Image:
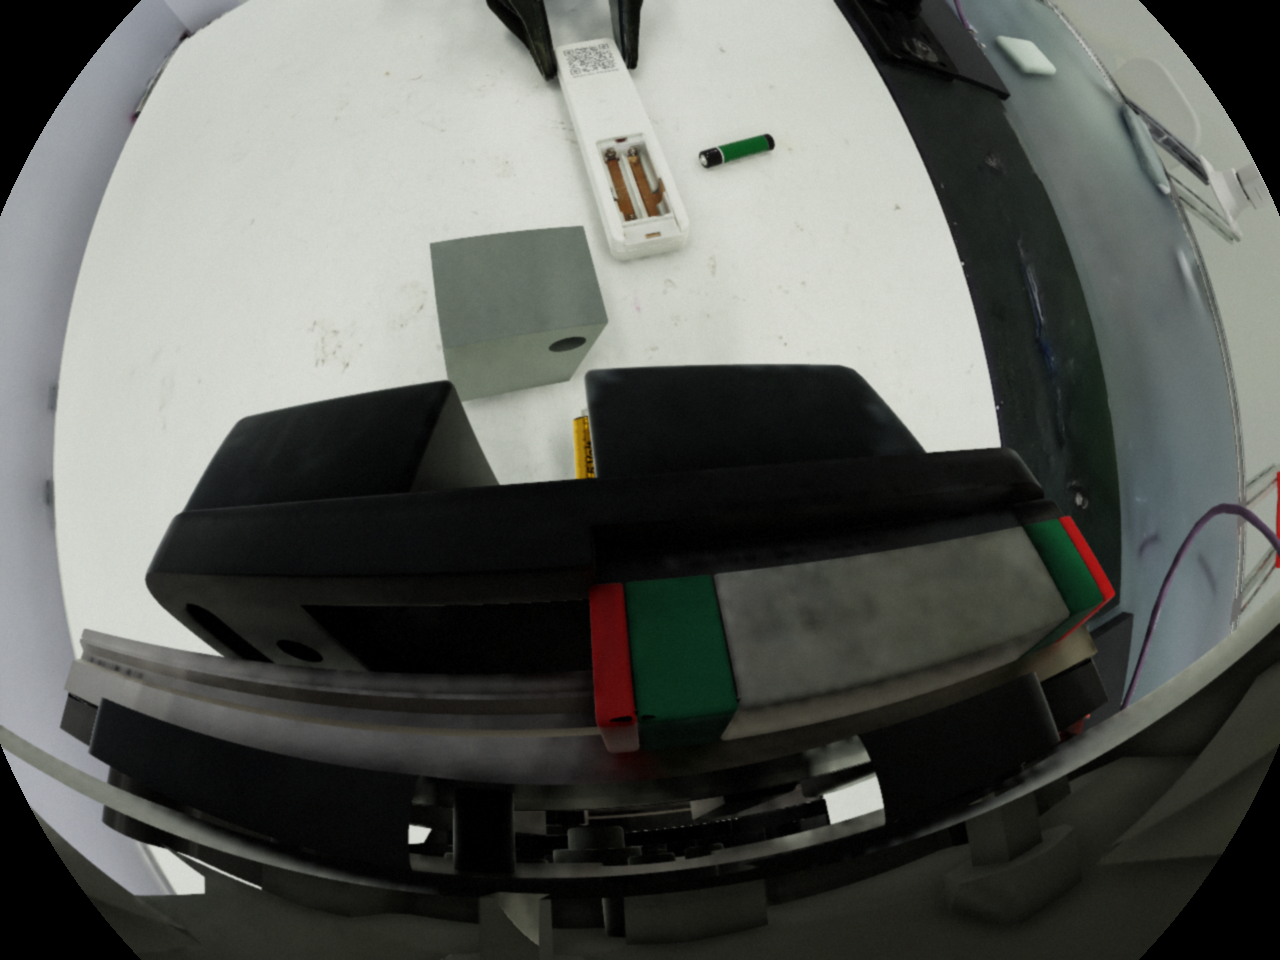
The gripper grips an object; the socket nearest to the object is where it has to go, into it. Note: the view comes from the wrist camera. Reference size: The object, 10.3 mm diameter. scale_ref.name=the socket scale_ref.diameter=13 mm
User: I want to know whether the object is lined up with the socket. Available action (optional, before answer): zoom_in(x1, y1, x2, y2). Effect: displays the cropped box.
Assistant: zoom_in(460, 280, 700, 520)
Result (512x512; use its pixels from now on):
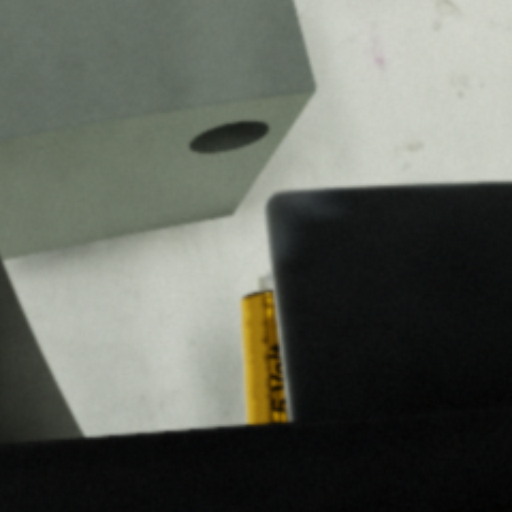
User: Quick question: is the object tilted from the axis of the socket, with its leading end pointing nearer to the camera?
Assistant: No
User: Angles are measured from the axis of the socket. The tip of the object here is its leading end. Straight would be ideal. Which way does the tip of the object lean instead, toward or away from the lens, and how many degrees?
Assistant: Away from the lens, 4.5°
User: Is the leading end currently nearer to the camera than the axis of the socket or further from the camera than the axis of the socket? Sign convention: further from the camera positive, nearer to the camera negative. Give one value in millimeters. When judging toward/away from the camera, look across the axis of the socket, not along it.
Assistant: 2.4
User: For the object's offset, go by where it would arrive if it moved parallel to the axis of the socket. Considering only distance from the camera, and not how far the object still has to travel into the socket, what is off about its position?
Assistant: It is too far from the camera
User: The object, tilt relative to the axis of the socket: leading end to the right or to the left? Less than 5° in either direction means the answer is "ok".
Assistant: Right
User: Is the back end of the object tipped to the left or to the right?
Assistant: left
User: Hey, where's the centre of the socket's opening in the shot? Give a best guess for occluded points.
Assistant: (229,137)
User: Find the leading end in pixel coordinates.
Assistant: (272,296)
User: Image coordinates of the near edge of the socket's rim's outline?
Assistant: (226,124)
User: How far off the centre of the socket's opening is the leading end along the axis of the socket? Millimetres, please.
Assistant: 26.3 mm
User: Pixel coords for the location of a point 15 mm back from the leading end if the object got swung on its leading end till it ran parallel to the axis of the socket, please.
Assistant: (295,389)
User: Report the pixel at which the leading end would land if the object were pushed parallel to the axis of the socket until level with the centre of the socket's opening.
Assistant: (234,141)
